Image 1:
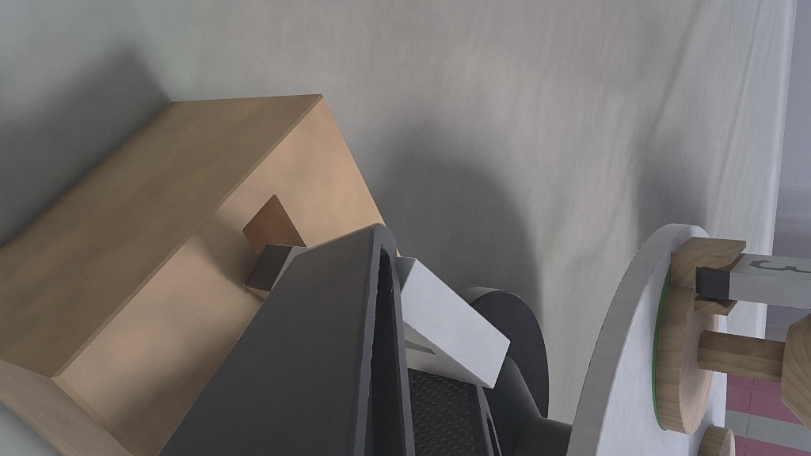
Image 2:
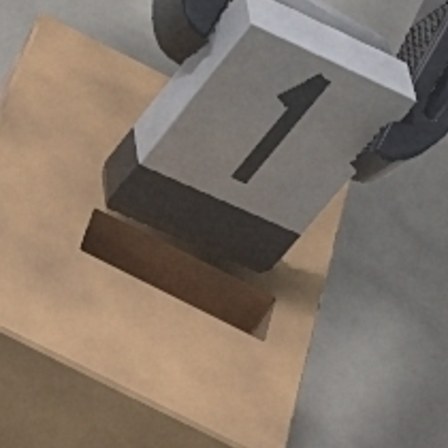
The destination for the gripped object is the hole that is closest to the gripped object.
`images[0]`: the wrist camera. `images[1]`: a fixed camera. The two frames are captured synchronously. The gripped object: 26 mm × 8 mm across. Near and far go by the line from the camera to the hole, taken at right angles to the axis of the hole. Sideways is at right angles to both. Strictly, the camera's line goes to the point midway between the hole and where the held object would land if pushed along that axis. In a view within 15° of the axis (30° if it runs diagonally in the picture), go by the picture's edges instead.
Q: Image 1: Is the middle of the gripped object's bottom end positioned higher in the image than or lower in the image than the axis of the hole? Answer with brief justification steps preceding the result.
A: Leading end at (302, 299), hole at (294, 268)
Gap along the axis ≈ 3.9 mm
Pushed straight in, it lands at (286, 296)
Its miss has a component of 28.9 px toward the bottom of the picture
Scale that way ≈ 5.62 px/mm
Offset = 28.9 / 5.62 = 5.1 mm
=> Lower
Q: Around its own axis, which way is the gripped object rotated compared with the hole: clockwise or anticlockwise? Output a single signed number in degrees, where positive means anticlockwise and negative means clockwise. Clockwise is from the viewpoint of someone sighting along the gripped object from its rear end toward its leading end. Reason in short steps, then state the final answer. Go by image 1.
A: Across its leading end, its midline runs from (292, 319) to (312, 280)
Matched to the hole, that would run from (288, 315) to (315, 283)
So it's rolled about 17° anticlockwise
=> 17
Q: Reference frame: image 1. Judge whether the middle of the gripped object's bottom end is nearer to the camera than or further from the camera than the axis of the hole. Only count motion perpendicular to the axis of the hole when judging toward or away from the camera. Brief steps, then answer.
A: Image 1: leading end at (302, 299), hole at (294, 268)
Image 2: leading end at (181, 225), hole at (178, 274)
Let g be the gap along the axis, d the offset away from image 1's camera, and s the offset downward in image 1
s ≈ 5.1 mm
In image 1 it looks 2.2 mm out along the axis: 0.73 g + 0.69 d - 0.02 s = 2.2
In image 2 it looks 5.6 mm out along the axis: 0.79 g - 0.45 d + 0.42 s = 5.6
Solving: g = 3.9 mm, d = -0.8 mm
=> Nearer
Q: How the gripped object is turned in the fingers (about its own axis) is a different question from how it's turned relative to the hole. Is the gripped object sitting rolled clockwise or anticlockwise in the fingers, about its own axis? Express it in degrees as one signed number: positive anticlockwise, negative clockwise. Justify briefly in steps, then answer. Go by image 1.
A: Across its leading end, its midline runs from (292, 319) to (312, 280)
Square in the fingers, that would run from (288, 315) to (316, 284)
So it's rolled about 18° anticlockwise
=> 18
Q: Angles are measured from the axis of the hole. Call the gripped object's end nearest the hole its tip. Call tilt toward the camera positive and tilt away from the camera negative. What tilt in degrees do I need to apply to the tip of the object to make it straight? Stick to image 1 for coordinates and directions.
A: +9°
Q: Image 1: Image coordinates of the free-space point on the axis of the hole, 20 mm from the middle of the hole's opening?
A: (383, 281)
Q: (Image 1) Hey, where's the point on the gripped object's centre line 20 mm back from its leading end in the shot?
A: (382, 314)
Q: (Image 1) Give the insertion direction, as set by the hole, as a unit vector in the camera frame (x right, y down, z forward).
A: [-0.82, -0.07, 0.57]
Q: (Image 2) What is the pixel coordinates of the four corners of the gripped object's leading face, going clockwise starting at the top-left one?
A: (97, 171), (256, 240), (263, 278), (102, 209)
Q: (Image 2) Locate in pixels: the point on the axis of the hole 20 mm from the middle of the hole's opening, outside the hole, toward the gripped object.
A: (244, 171)
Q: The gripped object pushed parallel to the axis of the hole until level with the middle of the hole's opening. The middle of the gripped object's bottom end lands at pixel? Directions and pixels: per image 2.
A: (168, 245)
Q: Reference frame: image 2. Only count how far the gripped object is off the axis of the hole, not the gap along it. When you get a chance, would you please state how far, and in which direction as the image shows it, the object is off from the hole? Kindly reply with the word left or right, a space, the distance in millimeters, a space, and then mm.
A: left 3.2 mm
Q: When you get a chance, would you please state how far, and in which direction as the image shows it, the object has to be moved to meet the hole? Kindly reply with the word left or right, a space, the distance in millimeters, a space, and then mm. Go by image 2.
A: right 3.2 mm
